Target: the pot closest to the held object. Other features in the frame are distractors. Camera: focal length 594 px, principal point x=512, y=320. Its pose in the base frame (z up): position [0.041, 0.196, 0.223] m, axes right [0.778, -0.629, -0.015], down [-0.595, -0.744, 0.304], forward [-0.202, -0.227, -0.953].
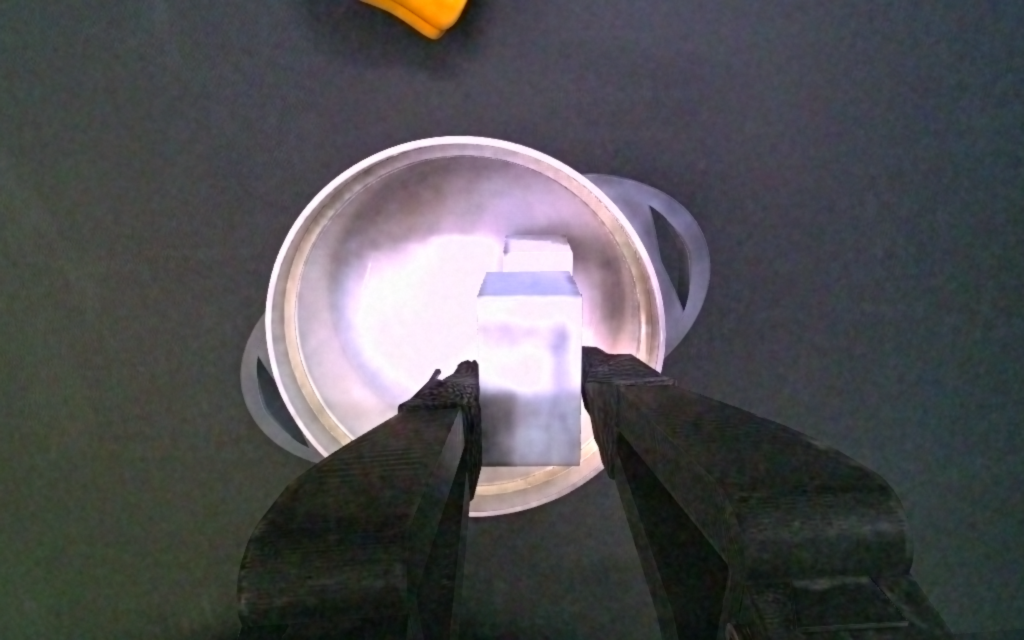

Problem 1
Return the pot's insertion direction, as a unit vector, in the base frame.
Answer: [0.00, 0.00, -1.00]
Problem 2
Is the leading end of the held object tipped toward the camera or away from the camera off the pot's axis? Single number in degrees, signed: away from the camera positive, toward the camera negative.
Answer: 4
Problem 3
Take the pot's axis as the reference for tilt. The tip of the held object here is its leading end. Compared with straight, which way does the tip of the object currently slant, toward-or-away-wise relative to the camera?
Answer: Away from the camera
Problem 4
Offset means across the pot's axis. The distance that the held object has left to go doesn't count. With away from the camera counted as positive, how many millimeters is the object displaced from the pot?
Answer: -8 mm
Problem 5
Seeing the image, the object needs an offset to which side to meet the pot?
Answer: The left
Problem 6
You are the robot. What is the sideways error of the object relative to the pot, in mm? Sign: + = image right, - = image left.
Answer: +17 mm
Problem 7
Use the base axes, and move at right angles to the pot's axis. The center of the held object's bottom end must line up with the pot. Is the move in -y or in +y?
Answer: +y
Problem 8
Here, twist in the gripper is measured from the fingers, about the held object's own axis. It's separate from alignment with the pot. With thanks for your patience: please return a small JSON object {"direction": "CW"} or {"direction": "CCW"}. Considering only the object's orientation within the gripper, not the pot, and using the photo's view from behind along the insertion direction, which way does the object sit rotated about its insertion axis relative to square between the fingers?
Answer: {"direction": "CW"}
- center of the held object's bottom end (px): x=528, y=340
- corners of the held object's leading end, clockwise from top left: x=486, y=271, x=568, y=270, x=567, y=406, x=489, y=407
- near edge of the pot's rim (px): x=486, y=144
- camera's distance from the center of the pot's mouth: 17.6 cm
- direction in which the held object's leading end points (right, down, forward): [0.02, -0.23, 0.97]
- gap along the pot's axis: 11 mm
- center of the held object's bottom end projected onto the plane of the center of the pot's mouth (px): x=527, y=327
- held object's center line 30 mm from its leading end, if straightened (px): x=529, y=385
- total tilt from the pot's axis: 4°
